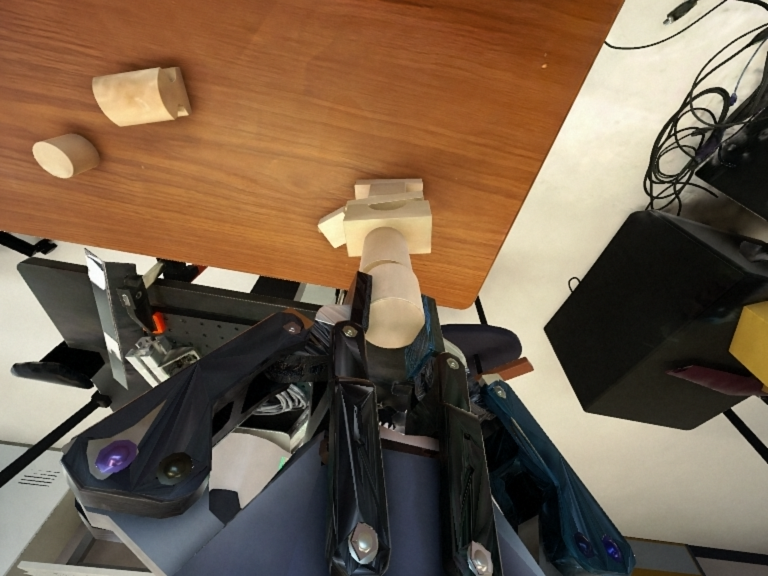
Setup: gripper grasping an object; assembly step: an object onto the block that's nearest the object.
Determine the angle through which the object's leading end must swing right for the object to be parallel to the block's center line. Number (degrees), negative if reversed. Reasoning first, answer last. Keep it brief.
Leading end at (390, 287)
30 mm back along its center line: (391, 325)
If it were straight, that would be at (389, 329)
The difference has a component of 2.5 px right
At about 2.32 px/mm, that's 2.5 / 2.32 = 1.1 mm
Its tail end leans asin(1.1 / 30) = 2° that way, so its leading end points left
So: 2
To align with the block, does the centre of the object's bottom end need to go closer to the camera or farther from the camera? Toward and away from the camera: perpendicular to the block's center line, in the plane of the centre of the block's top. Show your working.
Leading end at (390, 287), block at (385, 284)
Gap along the axis ≈ 9.7 mm
Pushed straight on, it lands at (390, 275)
Its miss has a component of 8.3 px closer to the camera
Scale that way ≈ 1.48 px/mm
Offset = 8.3 / 1.48 = 5.6 mm
So: farther
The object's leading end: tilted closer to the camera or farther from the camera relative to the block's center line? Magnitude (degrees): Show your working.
If it were straight, the object would be seen about 38° from end-on
It's seen about 33° from end-on
Its tail end leans 38 - 33 = 5° closer to the camera, so its leading end points farther from the camera
So: 5° farther
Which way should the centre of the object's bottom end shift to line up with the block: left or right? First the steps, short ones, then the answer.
Leading end at (390, 287), block at (385, 284)
Gap along the axis ≈ 9.7 mm
Pushed straight on, it lands at (390, 275)
Its miss has a component of 4.5 px right
Scale that way ≈ 1.85 px/mm
Offset = 4.5 / 1.85 = 2.4 mm
So: left
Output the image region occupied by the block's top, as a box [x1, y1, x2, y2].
[357, 260, 414, 305]
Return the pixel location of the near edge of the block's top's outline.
(386, 259)
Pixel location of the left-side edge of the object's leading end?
(362, 286)
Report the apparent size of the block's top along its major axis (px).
57
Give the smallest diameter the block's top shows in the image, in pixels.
45
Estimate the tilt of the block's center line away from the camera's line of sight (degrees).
38
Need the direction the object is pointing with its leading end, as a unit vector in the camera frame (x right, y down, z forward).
[0.00, -0.55, 0.84]
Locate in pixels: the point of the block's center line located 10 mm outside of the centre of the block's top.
(385, 295)
